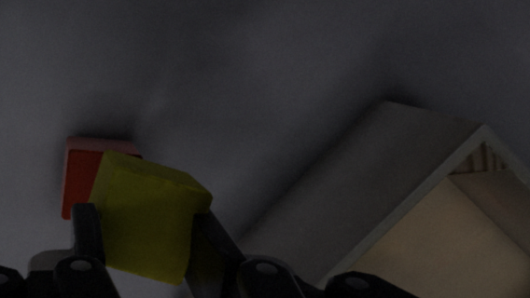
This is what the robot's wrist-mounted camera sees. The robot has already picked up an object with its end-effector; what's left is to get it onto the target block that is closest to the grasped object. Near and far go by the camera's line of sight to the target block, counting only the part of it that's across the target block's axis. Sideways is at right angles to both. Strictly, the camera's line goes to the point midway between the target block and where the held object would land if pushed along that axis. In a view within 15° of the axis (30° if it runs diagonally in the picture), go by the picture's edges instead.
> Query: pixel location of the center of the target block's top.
[101, 188]
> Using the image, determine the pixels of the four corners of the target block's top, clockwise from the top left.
[68, 148], [143, 155], [134, 226], [60, 220]
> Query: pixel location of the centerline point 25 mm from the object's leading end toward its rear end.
[147, 225]
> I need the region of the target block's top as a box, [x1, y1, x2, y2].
[60, 148, 143, 226]
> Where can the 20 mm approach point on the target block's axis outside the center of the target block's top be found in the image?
[106, 203]
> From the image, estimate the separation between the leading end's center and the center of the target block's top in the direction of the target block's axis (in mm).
31.2 mm
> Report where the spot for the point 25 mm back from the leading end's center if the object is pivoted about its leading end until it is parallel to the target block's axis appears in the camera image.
[146, 227]
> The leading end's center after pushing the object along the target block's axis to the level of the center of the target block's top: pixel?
[122, 178]
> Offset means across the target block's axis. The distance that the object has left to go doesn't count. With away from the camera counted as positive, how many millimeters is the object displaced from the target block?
-0.8 mm
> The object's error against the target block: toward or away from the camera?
Toward
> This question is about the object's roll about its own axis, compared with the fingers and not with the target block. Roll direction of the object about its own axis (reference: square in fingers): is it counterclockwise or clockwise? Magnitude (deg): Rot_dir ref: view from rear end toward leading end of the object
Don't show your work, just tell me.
Clockwise, 15 degrees
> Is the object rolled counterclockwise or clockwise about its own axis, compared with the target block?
Clockwise
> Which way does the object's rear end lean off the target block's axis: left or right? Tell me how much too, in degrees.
Right, 1 degree
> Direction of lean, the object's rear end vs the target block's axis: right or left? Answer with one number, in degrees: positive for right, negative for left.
1
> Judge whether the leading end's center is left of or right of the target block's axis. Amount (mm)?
Right, 8.9 mm
